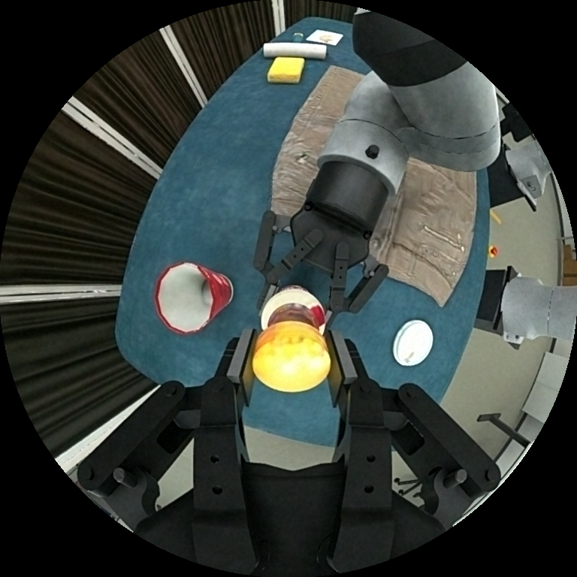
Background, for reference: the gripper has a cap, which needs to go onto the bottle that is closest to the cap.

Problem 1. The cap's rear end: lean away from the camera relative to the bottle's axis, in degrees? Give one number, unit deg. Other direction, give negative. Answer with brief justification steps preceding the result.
If it were straight, the cap would be seen about 20° from end-on
It's seen about 38° from end-on
Its rear end leans 38 - 20 = 18° further from the camera, so its leading end points nearer to the camera
Answer: +18
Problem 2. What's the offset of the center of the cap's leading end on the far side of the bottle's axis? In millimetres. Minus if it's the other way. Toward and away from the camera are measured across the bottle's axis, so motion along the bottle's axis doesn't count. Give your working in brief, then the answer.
Leading end at [290, 349], bottle at [293, 335]
Gap along the axis ≈ 22.4 mm
Pushed straight on, it lands at [290, 337]
Its miss has a component of 2.9 px further from the camera
Scale that way ≈ 1.45 px/mm
Offset = 2.9 / 1.45 = 2.0 mm
Answer: +2.0
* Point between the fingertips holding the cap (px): [291, 349]
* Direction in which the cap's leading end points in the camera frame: [0.00, -0.35, 0.94]
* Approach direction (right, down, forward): [0.02, -0.04, 1.00]
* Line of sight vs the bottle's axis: 16°
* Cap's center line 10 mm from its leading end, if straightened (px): [290, 355]
